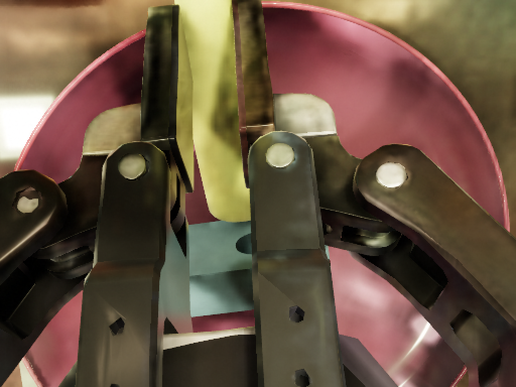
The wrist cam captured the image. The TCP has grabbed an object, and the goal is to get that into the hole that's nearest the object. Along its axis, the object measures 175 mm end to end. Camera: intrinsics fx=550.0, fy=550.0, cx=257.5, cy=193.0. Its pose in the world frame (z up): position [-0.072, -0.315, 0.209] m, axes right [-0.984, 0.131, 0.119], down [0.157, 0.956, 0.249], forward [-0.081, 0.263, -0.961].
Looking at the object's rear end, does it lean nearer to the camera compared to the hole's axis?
Yes
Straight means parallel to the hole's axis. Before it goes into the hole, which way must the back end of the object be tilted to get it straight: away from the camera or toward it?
The back end must be tilted 4° away from the camera.
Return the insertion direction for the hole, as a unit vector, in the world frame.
[-0.10, 0.85, -0.52]
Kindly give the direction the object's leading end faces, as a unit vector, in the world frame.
[-0.04, 0.82, -0.57]
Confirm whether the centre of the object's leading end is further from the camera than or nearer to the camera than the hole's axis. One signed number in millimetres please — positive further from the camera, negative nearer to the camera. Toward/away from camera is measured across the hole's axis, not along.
9.8
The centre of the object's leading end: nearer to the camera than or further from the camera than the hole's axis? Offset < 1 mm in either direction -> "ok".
Further
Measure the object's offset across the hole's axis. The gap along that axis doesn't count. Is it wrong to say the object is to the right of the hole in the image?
Yes
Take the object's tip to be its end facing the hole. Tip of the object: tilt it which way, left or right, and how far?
3° to the right
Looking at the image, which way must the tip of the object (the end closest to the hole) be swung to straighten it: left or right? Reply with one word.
right
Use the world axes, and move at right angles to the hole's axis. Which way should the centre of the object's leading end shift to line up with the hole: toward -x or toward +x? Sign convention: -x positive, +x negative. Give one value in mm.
6.7
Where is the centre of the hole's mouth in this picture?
(267, 241)
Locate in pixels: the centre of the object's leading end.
(241, 218)
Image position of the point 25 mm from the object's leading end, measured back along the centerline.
(233, 168)
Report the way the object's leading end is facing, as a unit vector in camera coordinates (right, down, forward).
[0.08, 0.63, 0.77]
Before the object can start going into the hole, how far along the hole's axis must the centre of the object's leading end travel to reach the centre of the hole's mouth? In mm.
3.0 mm
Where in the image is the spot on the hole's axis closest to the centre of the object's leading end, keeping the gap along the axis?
(266, 235)
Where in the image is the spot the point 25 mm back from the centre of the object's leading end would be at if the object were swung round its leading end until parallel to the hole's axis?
(227, 166)
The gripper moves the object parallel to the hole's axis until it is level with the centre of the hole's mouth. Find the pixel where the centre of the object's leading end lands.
(243, 224)
